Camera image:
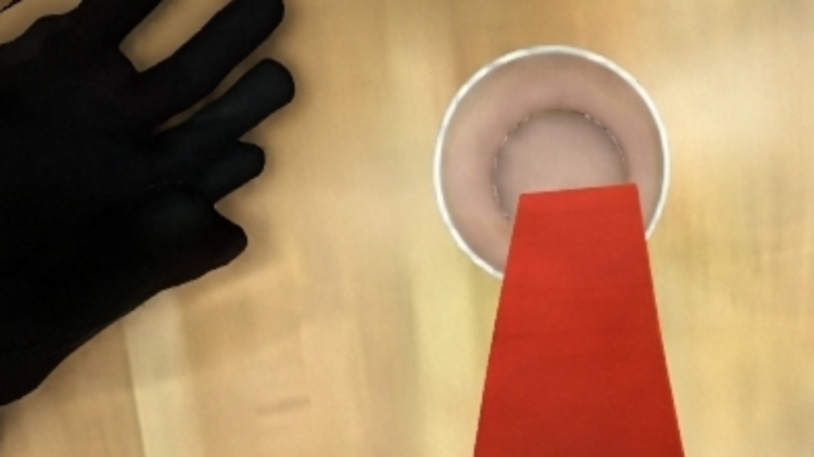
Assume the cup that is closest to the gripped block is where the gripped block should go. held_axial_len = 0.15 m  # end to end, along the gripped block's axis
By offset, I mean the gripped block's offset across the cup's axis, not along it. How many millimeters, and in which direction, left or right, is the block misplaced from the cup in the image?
10.4 mm, right
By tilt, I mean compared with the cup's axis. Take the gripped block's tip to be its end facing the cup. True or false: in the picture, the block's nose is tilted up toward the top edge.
True
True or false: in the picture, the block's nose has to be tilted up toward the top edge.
False
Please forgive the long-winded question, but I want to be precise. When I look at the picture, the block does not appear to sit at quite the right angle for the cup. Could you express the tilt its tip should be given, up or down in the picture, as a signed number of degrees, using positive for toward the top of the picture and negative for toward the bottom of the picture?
-20°
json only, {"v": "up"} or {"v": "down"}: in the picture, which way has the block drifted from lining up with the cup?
{"v": "down"}
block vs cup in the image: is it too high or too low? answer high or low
low
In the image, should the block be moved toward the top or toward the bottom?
Top
